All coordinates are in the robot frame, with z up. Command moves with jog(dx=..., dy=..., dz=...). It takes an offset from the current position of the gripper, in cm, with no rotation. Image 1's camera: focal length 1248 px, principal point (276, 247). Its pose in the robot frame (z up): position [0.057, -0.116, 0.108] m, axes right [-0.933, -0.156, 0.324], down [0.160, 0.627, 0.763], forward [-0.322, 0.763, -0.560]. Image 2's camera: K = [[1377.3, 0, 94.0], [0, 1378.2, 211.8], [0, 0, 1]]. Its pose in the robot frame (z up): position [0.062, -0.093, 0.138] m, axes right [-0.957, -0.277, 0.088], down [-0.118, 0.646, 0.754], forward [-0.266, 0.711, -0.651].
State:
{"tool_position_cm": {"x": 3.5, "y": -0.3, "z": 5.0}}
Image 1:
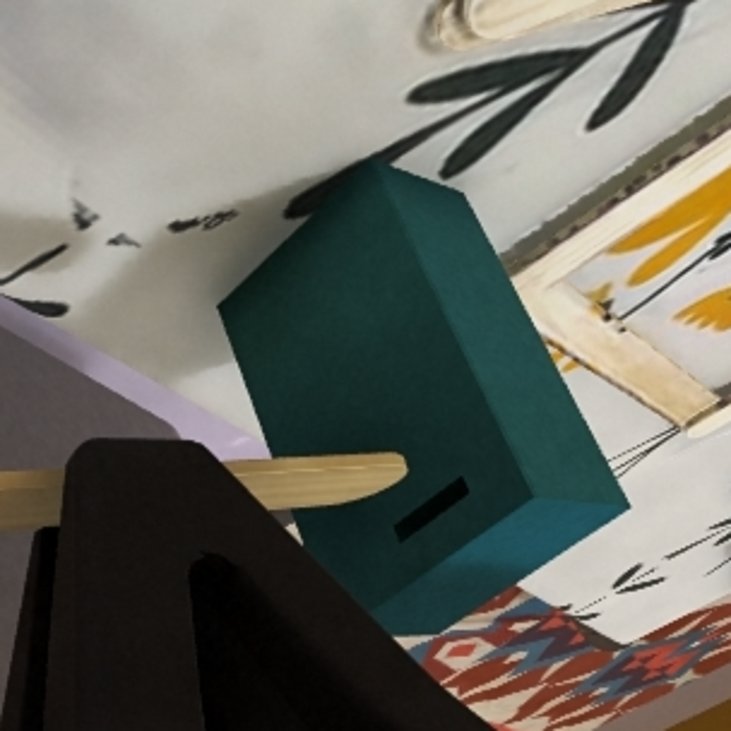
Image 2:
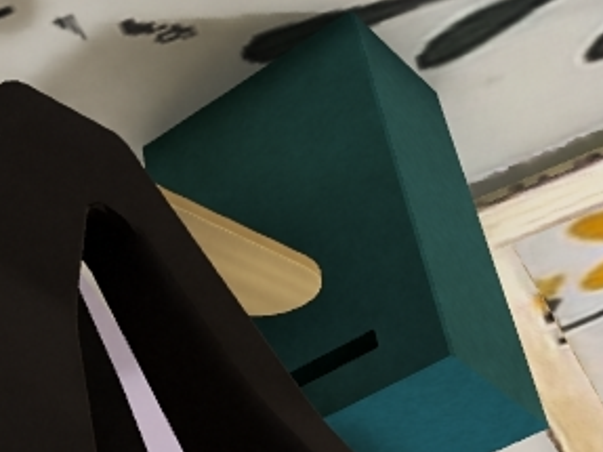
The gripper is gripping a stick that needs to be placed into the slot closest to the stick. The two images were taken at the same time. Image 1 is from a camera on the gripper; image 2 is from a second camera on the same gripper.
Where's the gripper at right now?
{"x": 3.5, "y": -0.3, "z": 5.0}
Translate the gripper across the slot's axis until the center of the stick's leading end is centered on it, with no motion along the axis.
jog(dx=0.2, dy=0.3, dz=0.2)
